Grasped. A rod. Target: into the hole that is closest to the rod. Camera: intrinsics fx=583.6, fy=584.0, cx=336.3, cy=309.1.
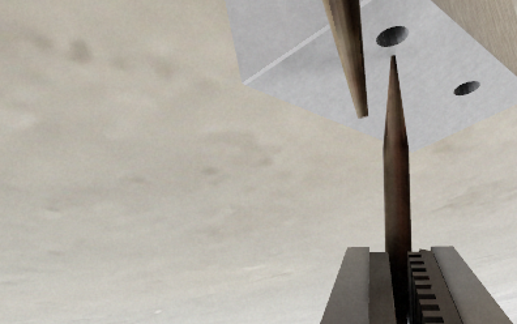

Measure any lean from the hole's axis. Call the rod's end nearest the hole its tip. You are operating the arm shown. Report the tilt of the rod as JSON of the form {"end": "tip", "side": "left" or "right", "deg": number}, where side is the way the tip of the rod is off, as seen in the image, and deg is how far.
{"end": "tip", "side": "right", "deg": 11}
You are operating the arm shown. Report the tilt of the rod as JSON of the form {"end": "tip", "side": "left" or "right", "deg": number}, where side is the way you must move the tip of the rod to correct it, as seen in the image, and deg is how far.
{"end": "tip", "side": "left", "deg": 11}
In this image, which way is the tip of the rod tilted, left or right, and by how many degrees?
Right, 11 degrees
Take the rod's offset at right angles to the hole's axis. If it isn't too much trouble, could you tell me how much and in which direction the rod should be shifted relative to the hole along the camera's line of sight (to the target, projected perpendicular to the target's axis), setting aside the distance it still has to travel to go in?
5 mm toward the camera
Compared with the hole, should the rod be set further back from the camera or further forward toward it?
Further forward
